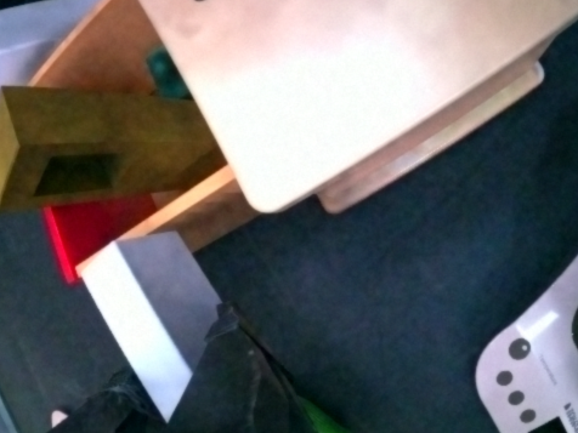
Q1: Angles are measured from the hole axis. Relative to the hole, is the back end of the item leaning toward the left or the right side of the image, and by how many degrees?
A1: Toward the right side, 3 degrees

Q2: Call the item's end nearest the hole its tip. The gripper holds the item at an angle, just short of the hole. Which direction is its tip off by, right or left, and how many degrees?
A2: Left, 3 degrees

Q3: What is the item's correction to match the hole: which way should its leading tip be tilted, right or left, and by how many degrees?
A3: Right, 3 degrees

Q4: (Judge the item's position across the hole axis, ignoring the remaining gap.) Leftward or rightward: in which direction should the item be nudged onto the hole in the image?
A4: Leftward

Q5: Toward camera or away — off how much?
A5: 4.5 mm away from the camera.

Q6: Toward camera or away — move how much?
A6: 4.5 mm toward the camera.
